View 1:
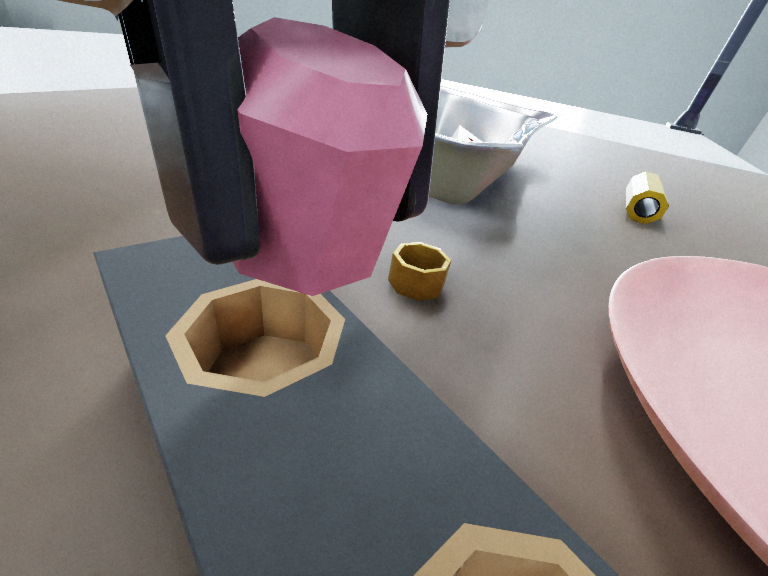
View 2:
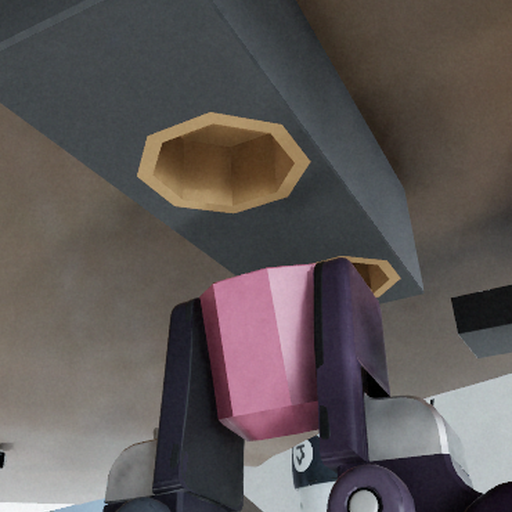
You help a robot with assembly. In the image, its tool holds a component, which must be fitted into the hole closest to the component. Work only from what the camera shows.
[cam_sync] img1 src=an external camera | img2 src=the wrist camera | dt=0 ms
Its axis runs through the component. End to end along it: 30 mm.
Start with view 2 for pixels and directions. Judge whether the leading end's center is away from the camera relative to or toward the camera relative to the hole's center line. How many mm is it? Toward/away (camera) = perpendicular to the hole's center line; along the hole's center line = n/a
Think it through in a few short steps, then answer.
View 2: leading end at [270, 283], hole at [223, 169]
View 1: leading end at [302, 233], hole at [261, 326]
Let g be the gap along the axis, d the offset away from view 2's camera, and s the offset to the right in view 2
s ≈ 9.0 mm
In view 2 it looks 23.9 mm out along the axis: 0.82 g + 0.57 d - 0.02 s = 23.9
In view 1 it looks 16.2 mm out along the axis: 0.74 g - 0.67 d - 0.07 s = 16.2
Solving: g = 26.5 mm, d = 4.1 mm
=> away, 4.1 mm

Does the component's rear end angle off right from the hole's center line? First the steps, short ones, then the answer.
Leading end at [270, 283]
30 mm back along its center line: [296, 432]
If it were straight, that would be at [279, 431]
The difference has a component of 18.9 px right
At about 5.26 px/mm, that's 18.9 / 5.26 = 3.6 mm
Its rear end leans asin(3.6 / 30) = 7° that way, so its leading end points left
=> yes

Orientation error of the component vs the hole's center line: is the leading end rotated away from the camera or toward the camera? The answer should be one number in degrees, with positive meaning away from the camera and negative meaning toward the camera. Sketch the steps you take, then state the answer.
If it were straight, the component would be seen about 66° from end-on
It's seen about 78° from end-on
Its rear end leans 78 - 66 = 12° away from the camera, so its leading end points toward the camera
=> -12
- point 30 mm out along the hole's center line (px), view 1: [251, 204]
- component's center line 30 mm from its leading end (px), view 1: [334, 50]
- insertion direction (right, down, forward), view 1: [-0.14, 0.80, 0.58]
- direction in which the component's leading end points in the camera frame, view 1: [-0.29, 0.65, 0.70]
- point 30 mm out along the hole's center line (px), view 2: [226, 292]
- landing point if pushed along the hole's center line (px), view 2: [263, 177]
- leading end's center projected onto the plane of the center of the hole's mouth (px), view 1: [302, 337]
